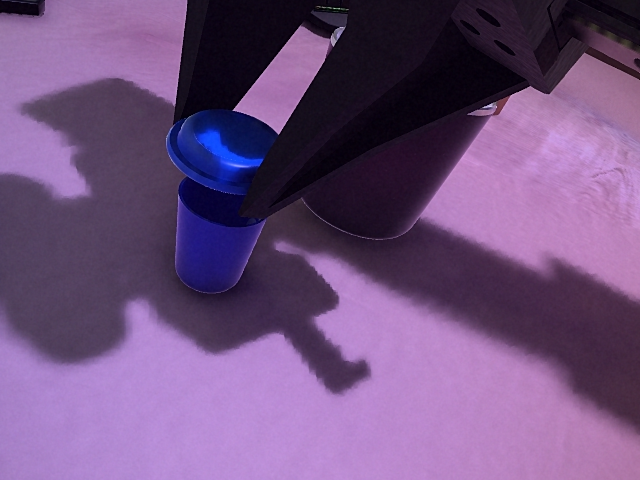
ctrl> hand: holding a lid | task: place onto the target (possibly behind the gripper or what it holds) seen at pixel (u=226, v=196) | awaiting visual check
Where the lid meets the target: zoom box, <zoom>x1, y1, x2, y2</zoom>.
<zoom>110, 70, 340, 300</zoom>
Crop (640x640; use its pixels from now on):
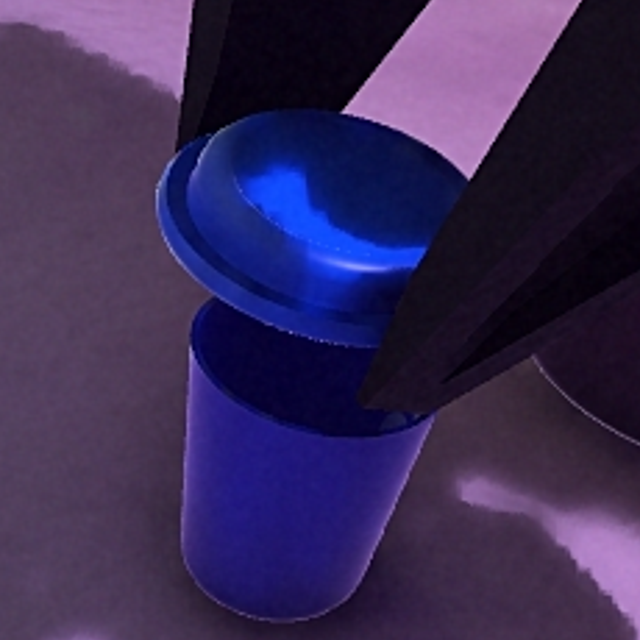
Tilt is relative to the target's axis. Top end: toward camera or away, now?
toward
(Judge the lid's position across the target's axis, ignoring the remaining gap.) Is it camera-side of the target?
Yes.
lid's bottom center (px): [339, 238]
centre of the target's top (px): [323, 353]
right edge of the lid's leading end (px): [507, 282]
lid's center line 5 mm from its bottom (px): [347, 200]
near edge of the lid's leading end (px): [312, 345]
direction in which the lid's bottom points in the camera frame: [-0.31, 0.69, 0.65]
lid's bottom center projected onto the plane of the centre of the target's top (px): [308, 365]
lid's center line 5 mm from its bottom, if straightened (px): [348, 198]
